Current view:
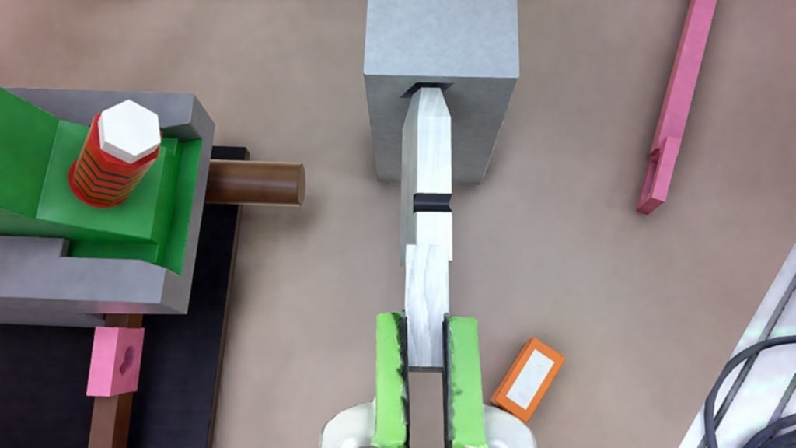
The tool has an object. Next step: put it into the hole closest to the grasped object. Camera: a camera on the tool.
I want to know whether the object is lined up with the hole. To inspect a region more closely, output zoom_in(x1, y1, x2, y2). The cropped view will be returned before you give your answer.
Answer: zoom_in(270, 50, 530, 310)
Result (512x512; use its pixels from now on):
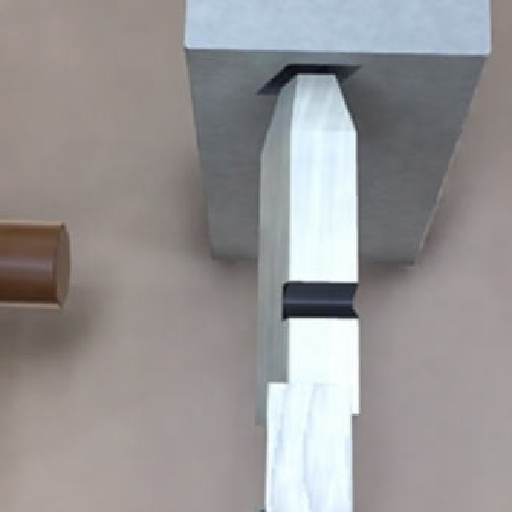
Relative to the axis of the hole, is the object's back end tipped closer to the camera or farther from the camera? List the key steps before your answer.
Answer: If it were straight, the object would be seen about 60° from end-on
It's seen about 57° from end-on
Its back end leans 60 - 57 = 3° closer to the camera, so its leading end points farther from the camera
Final answer: Closer
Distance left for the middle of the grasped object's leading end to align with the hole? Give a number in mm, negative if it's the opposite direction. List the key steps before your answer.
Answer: Leading end at [308, 80], hole at [307, 80]
Gap along the axis ≈ 0.9 mm
Pushed straight in, it lands at [308, 75]
Its miss has a component of 0.5 px right
Scale that way ≈ 5.98 px/mm
Offset = 0.5 / 5.98 = 0.1 mm
Final answer: +0.1
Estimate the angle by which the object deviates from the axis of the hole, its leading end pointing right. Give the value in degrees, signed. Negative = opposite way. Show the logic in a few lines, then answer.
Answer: Leading end at [308, 80]
50 mm back along its center line: [306, 364]
If it were straight, that would be at [301, 370]
The difference has a component of 4.7 px right
At about 6.57 px/mm, that's 4.7 / 6.57 = 0.7 mm
Its back end leans asin(0.7 / 50) = 1° that way, so its leading end points left
Final answer: -1
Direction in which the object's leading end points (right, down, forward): [0.02, -0.94, 0.34]
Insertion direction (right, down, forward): [0.03, -0.96, 0.29]
